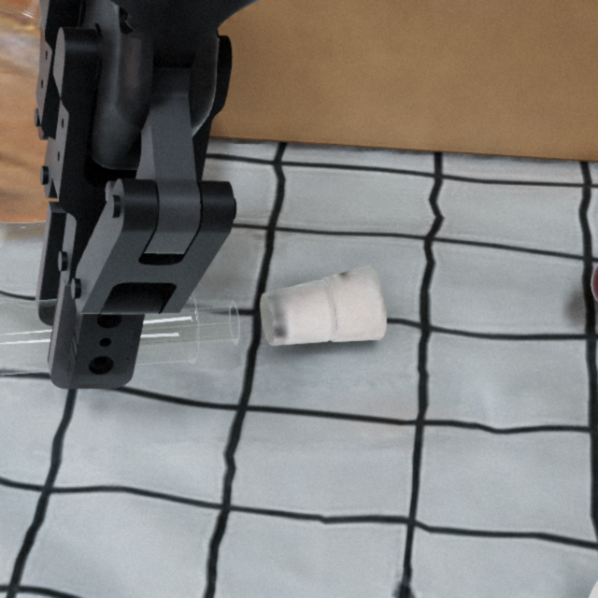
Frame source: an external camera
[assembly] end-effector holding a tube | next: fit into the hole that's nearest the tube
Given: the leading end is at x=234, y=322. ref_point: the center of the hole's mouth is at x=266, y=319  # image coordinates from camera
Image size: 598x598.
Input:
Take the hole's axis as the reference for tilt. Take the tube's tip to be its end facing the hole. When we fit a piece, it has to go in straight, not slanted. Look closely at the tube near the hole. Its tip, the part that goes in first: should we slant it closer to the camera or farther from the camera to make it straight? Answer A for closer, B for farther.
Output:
A
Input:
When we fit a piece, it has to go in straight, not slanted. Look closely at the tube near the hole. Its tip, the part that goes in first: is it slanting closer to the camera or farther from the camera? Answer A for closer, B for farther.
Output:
B
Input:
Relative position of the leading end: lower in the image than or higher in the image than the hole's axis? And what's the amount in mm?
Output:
0.6 mm higher
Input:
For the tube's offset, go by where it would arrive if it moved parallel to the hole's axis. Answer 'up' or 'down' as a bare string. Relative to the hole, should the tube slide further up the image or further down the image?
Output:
down
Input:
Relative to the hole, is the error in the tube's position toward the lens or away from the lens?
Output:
Toward the lens
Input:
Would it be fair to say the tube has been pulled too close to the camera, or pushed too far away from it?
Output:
pulled
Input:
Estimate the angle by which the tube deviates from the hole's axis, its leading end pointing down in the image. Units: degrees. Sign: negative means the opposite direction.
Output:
5
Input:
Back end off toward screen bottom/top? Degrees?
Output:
Toward screen top, 5°
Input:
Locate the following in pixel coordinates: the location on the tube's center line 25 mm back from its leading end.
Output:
x=145, y=328
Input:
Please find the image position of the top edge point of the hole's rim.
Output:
x=262, y=295
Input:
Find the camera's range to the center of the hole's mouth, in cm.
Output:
49.7 cm
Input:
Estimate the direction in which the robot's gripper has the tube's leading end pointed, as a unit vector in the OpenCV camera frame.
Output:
[0.96, -0.07, 0.26]
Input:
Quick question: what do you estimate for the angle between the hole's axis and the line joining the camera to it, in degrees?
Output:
78
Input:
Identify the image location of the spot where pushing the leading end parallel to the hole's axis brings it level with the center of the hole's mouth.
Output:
x=269, y=316
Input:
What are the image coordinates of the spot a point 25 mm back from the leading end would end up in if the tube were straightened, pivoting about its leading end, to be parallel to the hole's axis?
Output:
x=145, y=336
